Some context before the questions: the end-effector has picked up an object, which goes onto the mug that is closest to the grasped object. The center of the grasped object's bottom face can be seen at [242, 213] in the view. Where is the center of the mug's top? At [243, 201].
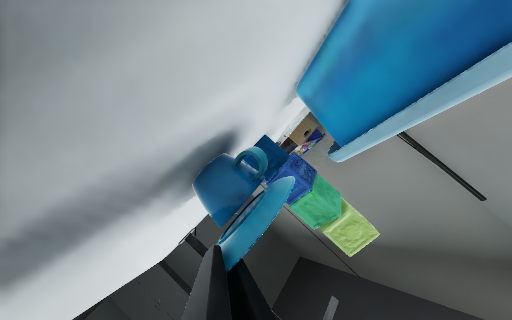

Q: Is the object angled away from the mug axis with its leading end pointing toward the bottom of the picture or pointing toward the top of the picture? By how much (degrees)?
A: 1 degree up
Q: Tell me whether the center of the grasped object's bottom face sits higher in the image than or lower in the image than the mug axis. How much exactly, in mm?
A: 7.9 mm lower
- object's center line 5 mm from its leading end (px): [247, 218]
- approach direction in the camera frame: [-0.74, -0.67, 0.07]
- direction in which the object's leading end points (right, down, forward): [-0.73, -0.68, 0.08]
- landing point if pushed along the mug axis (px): [237, 209]
